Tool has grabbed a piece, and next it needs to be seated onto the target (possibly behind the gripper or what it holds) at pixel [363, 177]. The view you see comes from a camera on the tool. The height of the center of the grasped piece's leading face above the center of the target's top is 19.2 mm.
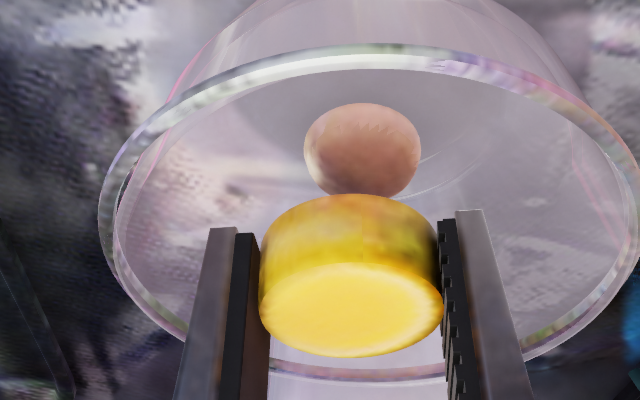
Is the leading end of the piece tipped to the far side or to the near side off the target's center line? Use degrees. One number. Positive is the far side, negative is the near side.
0

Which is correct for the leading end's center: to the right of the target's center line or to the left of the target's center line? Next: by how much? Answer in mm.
2.9 mm left

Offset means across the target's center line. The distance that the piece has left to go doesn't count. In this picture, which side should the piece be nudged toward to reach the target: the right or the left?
It should be nudged toward the right.

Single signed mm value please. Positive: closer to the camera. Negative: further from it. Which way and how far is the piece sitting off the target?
2.2
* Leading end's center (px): [349, 248]
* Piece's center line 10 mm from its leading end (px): [349, 294]
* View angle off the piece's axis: 53°
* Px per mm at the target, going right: 5.0
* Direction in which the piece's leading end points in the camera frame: [0.03, -0.76, 0.65]
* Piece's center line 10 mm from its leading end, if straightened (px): [349, 295]
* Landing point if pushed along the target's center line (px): [349, 170]
